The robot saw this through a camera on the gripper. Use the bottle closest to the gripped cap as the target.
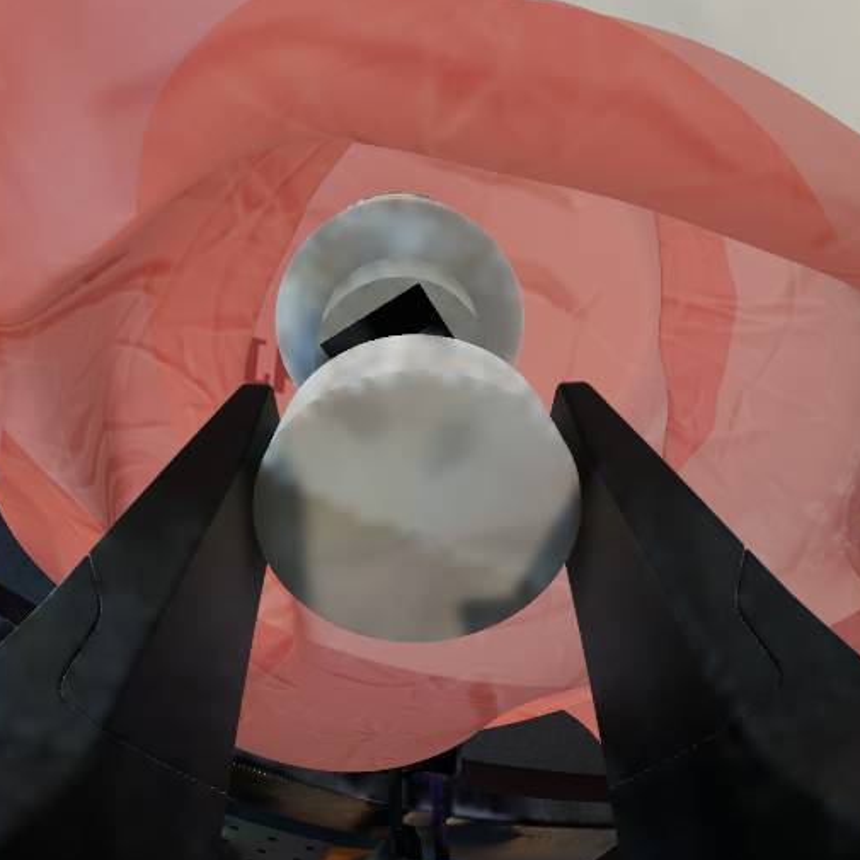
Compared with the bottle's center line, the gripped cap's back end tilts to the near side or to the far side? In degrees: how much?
0 degrees
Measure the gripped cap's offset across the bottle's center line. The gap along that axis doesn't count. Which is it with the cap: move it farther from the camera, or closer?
Move it closer to the camera, 7 mm.
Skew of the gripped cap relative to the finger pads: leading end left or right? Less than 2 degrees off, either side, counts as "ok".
ok
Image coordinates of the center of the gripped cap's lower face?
[415, 470]
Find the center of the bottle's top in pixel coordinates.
[400, 362]
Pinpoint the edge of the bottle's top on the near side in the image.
[397, 276]
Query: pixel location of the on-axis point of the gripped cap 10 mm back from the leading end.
[417, 508]
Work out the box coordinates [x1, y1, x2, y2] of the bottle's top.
[314, 277, 485, 439]
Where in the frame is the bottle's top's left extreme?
[313, 364]
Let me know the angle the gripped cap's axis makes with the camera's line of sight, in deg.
29
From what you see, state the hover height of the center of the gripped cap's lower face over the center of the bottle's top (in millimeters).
28
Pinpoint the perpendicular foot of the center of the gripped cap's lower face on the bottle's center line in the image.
[400, 426]
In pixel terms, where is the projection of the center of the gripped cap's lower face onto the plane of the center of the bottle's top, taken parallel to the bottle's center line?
[411, 397]
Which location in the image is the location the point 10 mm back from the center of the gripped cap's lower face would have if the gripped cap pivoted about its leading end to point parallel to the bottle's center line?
[418, 508]
